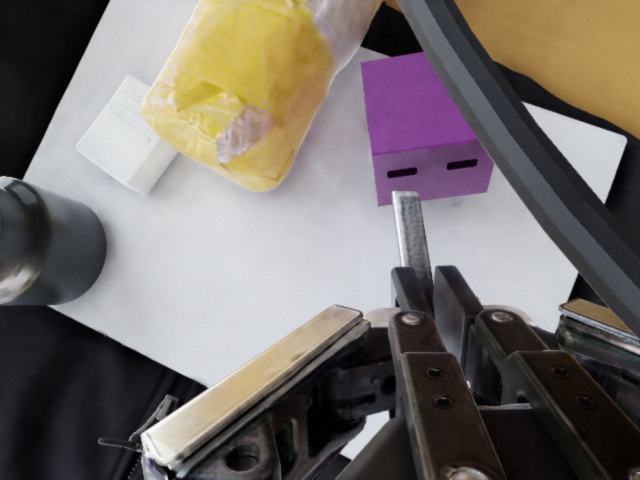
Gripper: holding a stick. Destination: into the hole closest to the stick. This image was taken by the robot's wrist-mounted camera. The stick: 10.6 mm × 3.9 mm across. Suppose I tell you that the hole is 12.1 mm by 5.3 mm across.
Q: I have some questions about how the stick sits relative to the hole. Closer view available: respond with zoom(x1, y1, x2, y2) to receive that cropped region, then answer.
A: zoom(320, 130, 480, 290)
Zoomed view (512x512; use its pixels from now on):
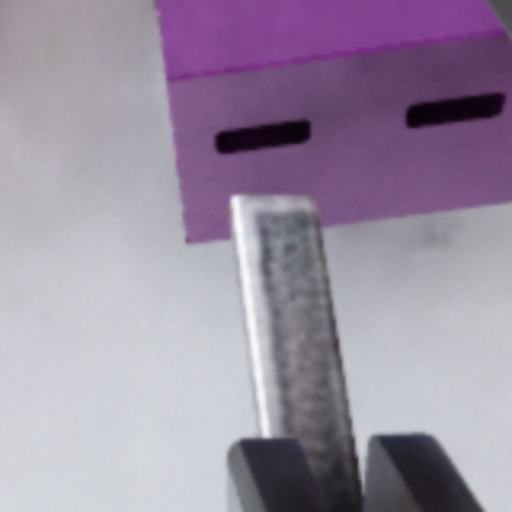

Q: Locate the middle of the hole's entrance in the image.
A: x=262, y=137

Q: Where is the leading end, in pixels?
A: x=271, y=199

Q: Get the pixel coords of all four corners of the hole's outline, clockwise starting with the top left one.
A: x=214, y=132, x=310, y=118, x=310, y=142, x=216, y=155

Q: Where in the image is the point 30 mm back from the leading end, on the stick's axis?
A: x=303, y=421

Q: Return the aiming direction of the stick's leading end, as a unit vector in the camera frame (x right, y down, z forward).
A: [-0.04, -0.89, 0.45]

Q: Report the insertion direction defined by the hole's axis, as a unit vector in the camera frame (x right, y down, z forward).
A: [-0.05, -0.89, 0.46]

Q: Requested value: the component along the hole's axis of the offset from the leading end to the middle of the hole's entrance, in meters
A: 0.011 m

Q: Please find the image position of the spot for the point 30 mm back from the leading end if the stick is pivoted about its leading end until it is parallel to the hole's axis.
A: x=305, y=420

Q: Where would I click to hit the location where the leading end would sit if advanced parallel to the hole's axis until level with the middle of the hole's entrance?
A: x=260, y=128

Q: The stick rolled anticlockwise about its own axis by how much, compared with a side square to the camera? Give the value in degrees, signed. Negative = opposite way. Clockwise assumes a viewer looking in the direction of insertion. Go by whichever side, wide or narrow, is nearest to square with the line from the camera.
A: -16

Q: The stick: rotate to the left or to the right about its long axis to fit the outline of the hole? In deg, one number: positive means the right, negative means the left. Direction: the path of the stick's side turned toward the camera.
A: -13

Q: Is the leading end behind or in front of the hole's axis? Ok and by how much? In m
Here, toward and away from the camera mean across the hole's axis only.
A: In front, 0.002 m

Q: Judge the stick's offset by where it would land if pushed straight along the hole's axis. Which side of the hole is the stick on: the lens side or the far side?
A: the lens side
